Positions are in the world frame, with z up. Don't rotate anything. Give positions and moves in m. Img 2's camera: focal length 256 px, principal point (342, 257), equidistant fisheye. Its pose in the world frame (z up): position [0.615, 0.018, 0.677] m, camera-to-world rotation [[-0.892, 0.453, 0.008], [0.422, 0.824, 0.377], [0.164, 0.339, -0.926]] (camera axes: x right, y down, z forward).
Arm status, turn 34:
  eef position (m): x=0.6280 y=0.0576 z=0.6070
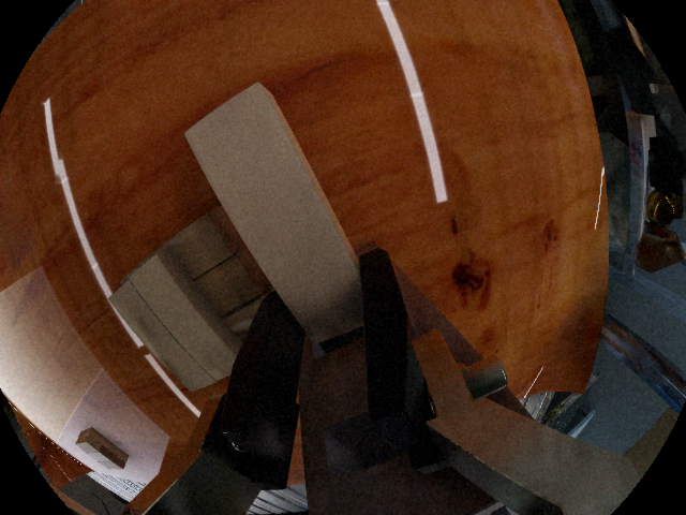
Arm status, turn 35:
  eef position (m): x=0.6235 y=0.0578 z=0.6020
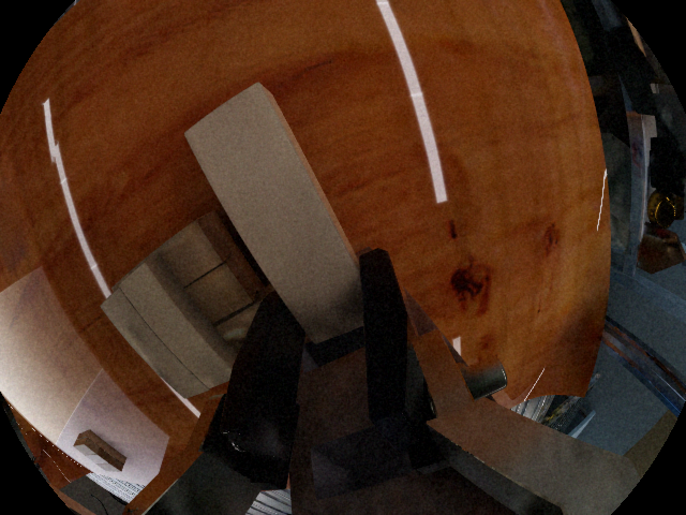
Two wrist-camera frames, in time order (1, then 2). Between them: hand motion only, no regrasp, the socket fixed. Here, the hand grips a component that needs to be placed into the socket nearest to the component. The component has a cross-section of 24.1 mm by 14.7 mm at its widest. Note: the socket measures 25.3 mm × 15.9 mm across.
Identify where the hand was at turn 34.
x=0.6280 y=0.0576 z=0.6070

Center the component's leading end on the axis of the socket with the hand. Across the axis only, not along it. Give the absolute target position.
x=0.6326 y=0.0578 z=0.6015
